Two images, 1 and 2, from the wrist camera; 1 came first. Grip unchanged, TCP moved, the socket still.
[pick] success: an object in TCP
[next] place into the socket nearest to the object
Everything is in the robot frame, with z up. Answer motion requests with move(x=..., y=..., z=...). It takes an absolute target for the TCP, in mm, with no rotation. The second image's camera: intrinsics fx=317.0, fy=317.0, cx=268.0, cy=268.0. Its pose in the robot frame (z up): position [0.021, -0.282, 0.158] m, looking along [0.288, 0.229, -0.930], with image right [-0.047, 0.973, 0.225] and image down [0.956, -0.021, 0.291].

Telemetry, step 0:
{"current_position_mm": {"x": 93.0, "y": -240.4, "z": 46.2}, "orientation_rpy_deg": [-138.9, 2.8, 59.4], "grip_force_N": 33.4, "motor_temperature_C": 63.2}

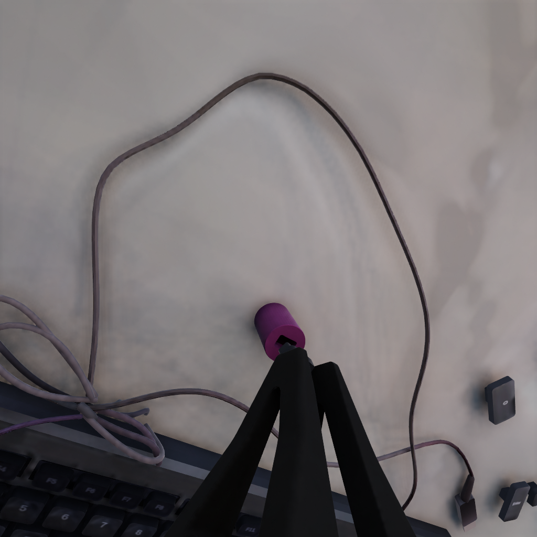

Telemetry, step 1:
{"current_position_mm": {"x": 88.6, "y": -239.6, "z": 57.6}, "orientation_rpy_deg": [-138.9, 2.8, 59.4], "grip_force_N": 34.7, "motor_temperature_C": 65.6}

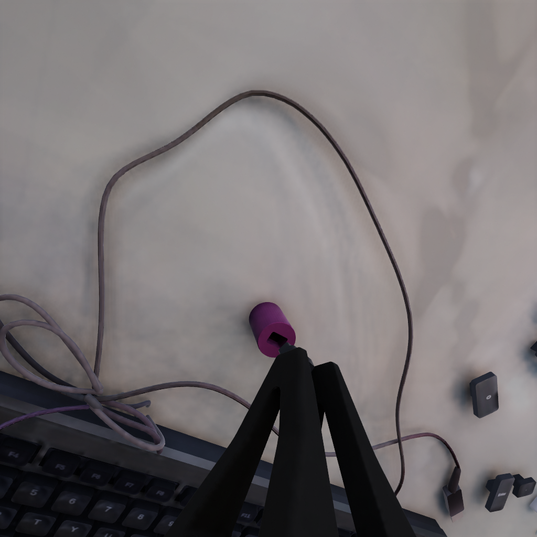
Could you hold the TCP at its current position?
move(x=88.6, y=-239.6, z=57.6)
